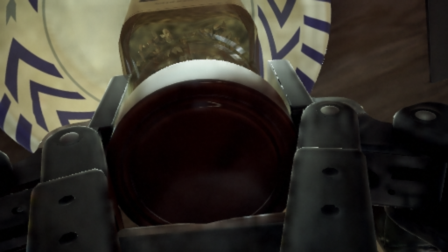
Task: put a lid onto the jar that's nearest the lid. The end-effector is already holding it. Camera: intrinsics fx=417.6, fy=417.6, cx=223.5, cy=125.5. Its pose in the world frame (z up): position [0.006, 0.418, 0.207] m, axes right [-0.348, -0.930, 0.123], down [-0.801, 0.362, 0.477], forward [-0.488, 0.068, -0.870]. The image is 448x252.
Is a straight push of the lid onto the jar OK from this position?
Not yet. Swing the lid's back end 3 degrees right, pivoting on its leading end. Then guide it straight on.

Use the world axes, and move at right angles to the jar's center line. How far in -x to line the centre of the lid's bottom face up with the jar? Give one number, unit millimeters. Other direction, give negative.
+0.4

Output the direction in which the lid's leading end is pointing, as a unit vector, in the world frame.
[-0.03, -0.05, -1.00]

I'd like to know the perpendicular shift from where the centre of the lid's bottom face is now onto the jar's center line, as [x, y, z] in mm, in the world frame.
[-0.4, 0.5, 0.0]

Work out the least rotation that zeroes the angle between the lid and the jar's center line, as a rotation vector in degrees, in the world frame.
[3, -2, 0]

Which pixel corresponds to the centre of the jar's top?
(199, 118)

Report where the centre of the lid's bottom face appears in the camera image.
(204, 143)

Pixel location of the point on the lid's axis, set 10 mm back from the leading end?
(205, 166)

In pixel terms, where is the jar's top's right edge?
(266, 108)

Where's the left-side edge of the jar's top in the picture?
(130, 129)

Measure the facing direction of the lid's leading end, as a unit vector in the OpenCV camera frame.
[-0.06, -0.47, 0.88]

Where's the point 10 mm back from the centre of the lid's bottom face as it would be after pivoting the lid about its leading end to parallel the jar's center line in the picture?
(208, 167)

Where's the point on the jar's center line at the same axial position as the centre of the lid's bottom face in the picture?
(203, 145)

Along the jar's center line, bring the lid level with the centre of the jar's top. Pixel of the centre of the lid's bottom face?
(200, 117)
